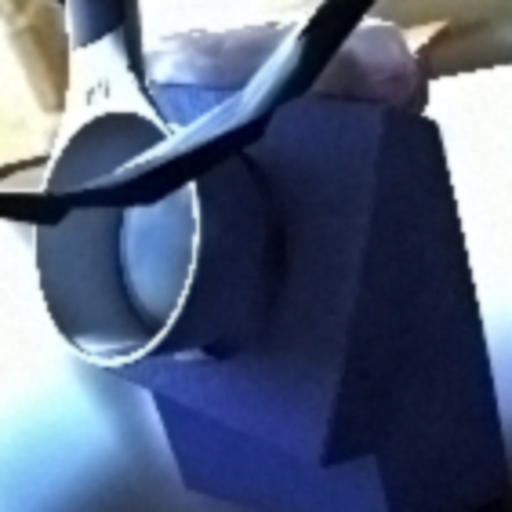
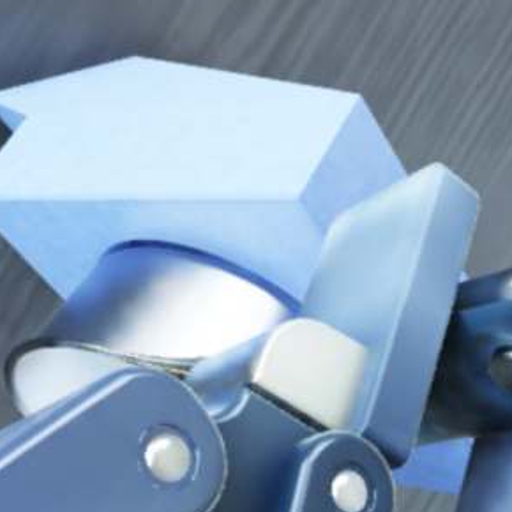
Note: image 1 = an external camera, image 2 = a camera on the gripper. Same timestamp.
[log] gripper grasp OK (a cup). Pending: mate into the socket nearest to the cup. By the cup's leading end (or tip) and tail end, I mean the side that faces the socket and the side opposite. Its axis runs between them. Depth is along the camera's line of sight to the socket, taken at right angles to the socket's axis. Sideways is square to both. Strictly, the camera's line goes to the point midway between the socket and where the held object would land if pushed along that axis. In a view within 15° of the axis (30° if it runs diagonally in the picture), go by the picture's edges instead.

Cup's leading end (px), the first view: [185, 241]
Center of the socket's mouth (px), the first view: [197, 250]
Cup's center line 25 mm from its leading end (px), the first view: [105, 234]
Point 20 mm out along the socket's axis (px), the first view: [136, 249]
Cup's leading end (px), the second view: [226, 342]
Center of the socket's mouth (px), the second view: [232, 341]
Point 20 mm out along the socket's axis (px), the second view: [179, 429]
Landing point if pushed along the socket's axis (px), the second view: [232, 333]
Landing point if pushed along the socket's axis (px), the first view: [191, 241]
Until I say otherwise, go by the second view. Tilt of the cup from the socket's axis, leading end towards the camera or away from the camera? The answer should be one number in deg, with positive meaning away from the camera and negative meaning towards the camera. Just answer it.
2
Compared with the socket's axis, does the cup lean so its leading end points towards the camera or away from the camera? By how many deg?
Away, 2°
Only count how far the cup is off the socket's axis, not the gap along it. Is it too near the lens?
Yes
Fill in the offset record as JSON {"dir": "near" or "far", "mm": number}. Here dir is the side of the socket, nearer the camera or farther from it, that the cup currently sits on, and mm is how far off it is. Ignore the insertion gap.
{"dir": "near", "mm": 3.0}
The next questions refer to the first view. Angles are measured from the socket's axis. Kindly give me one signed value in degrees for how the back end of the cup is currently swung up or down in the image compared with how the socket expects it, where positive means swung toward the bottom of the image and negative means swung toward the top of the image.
-2°
